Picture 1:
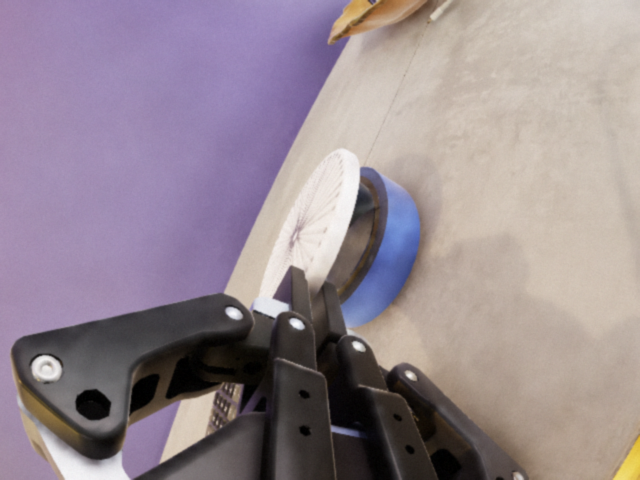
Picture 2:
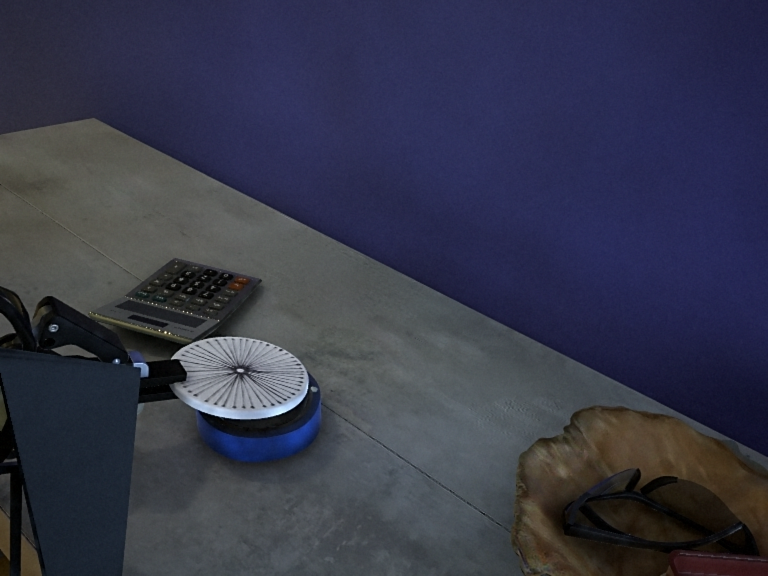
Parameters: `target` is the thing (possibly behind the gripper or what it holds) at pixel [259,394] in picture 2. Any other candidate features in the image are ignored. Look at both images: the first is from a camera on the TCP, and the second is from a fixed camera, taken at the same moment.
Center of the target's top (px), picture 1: (331, 238)
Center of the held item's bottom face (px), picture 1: (308, 242)
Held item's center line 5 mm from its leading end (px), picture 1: (299, 238)
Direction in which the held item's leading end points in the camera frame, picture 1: [0.88, 0.40, 0.28]
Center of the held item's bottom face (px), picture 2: (239, 379)
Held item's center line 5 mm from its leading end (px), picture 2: (240, 373)
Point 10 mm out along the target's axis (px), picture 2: (259, 384)
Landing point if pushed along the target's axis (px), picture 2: (239, 397)
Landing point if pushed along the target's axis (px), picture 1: (335, 255)
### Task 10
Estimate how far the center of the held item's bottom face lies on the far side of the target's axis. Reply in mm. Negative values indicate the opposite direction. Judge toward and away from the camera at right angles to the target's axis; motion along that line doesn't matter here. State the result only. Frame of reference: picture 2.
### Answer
-2.8
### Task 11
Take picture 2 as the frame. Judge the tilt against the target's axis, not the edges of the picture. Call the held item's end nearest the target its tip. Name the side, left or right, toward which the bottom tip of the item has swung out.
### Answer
left
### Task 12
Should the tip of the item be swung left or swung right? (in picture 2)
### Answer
It should be swung right.
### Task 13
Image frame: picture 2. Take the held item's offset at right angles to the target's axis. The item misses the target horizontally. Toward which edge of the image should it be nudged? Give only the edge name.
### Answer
right
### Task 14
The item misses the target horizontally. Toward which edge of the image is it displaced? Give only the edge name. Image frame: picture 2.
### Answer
left
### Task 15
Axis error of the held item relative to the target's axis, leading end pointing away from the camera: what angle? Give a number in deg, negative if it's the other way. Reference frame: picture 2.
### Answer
-7
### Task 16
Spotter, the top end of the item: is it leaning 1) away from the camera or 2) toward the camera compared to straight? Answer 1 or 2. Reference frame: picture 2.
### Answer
1
